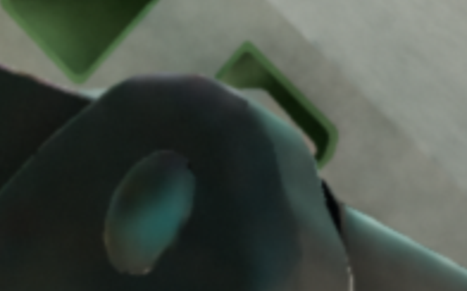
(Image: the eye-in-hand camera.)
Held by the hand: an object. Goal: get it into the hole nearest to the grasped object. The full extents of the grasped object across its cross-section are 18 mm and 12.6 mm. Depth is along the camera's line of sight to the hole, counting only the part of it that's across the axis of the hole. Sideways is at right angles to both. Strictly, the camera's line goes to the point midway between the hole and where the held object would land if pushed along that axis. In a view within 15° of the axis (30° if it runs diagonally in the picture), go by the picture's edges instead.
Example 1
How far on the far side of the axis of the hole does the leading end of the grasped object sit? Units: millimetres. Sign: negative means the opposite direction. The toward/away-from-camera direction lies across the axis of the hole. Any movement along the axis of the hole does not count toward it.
-5
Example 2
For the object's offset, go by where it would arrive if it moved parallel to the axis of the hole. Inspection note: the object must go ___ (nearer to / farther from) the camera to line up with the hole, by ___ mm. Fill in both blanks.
Farther from, 5 mm
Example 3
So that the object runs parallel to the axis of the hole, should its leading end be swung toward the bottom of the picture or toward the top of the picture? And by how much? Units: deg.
up, 11 degrees
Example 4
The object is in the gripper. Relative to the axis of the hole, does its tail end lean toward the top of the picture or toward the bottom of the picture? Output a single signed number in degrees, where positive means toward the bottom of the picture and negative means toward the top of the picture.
-11
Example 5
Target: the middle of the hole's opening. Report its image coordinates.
[242, 149]
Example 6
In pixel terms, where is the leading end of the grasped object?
[251, 162]
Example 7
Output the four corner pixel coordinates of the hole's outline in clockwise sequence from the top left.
[246, 48], [338, 140], [237, 248], [152, 157]
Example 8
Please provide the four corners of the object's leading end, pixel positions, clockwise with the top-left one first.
[265, 85], [323, 148], [238, 238], [184, 174]
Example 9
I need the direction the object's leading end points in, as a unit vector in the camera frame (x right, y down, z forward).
[0.56, 0.06, 0.83]
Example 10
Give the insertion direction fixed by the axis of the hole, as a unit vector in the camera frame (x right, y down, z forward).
[0.52, -0.13, 0.84]
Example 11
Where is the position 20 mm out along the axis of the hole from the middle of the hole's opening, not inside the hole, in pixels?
[180, 184]
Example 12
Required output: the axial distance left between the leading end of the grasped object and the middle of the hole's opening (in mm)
9 mm
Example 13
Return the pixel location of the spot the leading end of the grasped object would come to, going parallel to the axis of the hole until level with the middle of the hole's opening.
[276, 147]
